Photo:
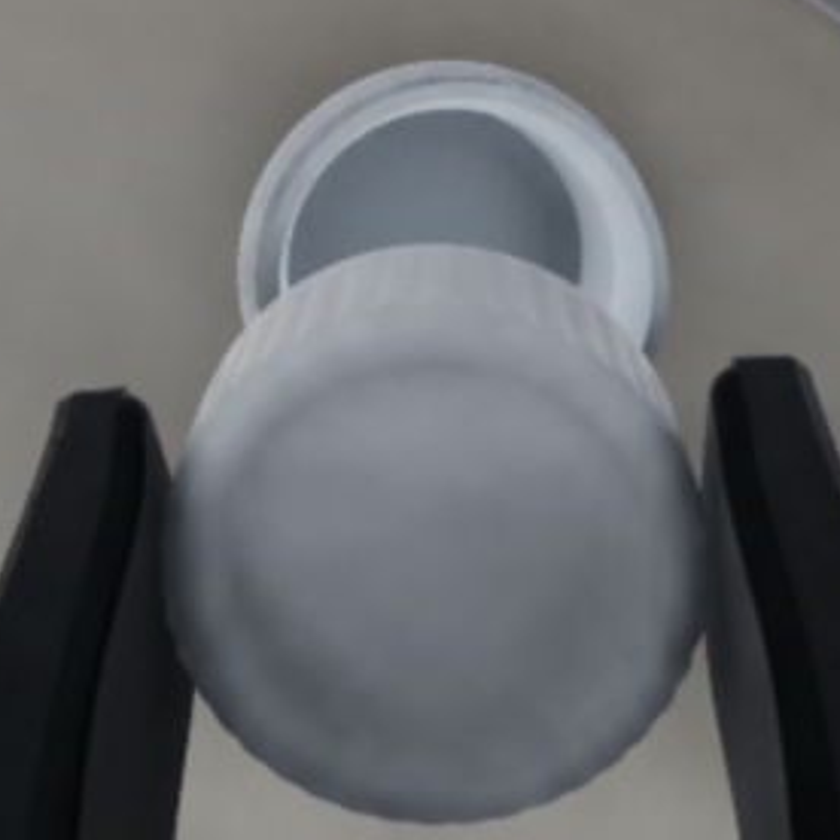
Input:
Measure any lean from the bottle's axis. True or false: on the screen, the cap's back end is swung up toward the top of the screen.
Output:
False
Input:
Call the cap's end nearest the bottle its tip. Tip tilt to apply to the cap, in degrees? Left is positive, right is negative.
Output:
+3°
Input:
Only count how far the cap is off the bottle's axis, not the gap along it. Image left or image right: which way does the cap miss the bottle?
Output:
Image left
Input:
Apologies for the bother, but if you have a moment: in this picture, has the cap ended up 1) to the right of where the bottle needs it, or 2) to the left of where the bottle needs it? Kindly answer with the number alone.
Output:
2
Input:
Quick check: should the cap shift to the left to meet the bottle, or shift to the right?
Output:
It should shift to the right.
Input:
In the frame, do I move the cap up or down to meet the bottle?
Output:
up
